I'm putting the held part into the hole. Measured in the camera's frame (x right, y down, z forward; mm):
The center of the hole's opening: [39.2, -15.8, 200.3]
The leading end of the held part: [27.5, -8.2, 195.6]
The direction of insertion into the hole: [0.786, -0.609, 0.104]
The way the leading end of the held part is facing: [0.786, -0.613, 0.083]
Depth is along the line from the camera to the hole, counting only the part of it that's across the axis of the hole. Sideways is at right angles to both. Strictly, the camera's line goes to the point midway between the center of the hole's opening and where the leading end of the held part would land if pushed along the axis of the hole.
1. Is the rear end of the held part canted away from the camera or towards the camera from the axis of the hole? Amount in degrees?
away, 1.2°
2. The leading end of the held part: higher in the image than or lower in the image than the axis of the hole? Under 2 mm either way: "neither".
neither
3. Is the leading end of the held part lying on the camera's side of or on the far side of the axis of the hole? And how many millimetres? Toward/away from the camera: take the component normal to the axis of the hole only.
camera's side, 3 mm
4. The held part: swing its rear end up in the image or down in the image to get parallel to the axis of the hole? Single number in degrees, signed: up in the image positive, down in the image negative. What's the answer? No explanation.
0.1
